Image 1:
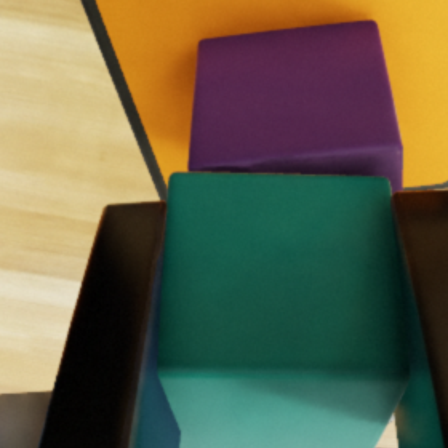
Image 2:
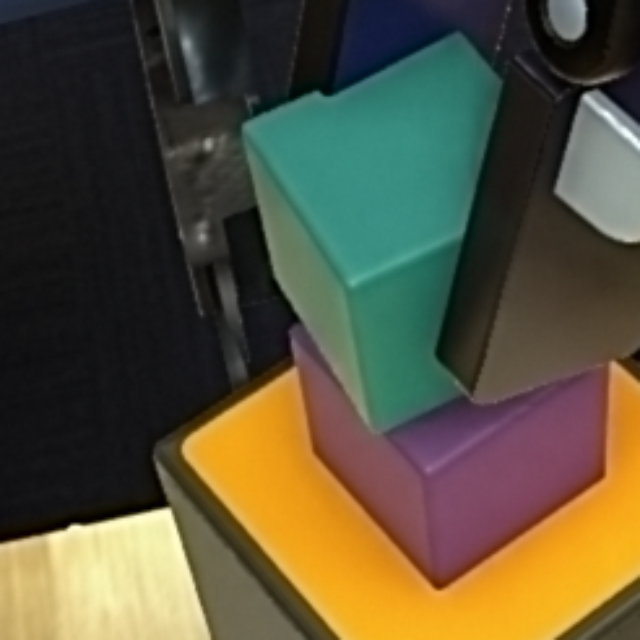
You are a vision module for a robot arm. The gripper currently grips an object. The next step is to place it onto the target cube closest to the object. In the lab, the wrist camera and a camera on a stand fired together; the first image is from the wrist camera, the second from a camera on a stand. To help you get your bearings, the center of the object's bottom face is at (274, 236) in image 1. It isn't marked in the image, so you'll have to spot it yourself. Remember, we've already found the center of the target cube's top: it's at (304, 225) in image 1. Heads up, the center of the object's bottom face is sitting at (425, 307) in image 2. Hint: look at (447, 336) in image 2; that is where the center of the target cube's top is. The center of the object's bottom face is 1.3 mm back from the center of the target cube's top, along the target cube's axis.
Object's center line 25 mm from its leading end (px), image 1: (276, 423)
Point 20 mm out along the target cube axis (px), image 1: (311, 367)
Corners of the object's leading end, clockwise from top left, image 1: (168, 167), (390, 173), (359, 290), (180, 286)
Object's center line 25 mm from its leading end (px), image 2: (405, 149)
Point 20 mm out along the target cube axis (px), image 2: (437, 214)
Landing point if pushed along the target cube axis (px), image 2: (426, 315)
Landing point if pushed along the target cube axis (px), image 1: (274, 228)

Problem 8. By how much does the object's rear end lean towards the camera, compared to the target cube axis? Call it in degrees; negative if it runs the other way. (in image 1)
-1

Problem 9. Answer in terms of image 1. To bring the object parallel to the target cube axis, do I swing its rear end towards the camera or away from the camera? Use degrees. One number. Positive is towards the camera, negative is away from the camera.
1

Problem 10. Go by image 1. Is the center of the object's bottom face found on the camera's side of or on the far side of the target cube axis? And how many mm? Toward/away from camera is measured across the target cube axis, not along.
Far side, 0.2 mm

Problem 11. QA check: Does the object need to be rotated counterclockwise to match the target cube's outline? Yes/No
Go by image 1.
Yes

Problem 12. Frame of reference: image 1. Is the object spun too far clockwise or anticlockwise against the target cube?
clockwise

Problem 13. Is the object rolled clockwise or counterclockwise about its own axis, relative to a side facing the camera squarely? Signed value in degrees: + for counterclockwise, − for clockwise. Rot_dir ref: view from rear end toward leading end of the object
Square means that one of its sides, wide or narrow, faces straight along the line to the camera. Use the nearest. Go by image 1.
-3

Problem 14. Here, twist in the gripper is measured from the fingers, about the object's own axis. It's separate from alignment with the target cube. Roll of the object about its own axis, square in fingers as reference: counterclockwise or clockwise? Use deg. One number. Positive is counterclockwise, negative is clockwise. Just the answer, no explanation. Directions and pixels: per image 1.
-5

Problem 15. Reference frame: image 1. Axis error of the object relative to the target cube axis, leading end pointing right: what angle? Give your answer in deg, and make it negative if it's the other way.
1
